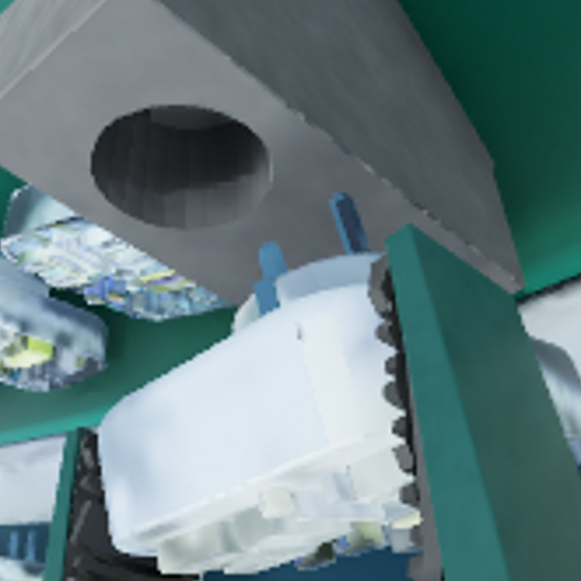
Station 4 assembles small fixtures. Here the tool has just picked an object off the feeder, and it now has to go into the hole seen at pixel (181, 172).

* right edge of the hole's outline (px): (274, 172)
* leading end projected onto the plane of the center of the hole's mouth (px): (297, 154)
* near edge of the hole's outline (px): (176, 103)
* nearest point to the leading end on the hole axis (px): (176, 238)

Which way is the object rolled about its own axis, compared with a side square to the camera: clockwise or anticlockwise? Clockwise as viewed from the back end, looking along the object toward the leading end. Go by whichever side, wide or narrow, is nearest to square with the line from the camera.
anticlockwise

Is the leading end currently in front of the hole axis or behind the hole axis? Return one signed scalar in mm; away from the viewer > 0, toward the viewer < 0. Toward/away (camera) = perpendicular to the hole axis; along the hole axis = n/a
-5.7
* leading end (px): (302, 221)

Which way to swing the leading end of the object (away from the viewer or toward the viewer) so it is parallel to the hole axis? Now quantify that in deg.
6° away

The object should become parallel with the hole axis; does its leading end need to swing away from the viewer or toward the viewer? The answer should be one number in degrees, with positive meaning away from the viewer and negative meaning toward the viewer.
6
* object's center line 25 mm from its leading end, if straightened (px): (310, 328)
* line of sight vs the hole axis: 47°
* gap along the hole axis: 18.5 mm
